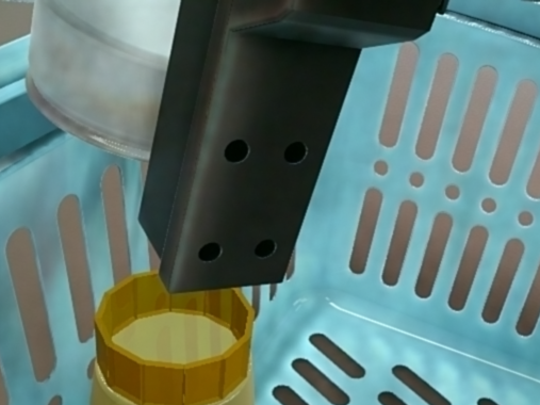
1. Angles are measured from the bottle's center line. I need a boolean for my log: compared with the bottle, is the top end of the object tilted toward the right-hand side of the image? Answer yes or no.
yes

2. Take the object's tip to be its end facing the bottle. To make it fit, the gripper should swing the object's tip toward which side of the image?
Right

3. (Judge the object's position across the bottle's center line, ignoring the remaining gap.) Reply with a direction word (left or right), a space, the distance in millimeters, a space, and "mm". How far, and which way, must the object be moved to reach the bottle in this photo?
right 5.5 mm

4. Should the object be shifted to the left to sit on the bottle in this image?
No

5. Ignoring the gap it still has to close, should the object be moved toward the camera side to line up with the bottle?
No

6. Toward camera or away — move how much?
1.2 mm away from the camera.

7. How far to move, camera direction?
1.2 mm away from the camera.
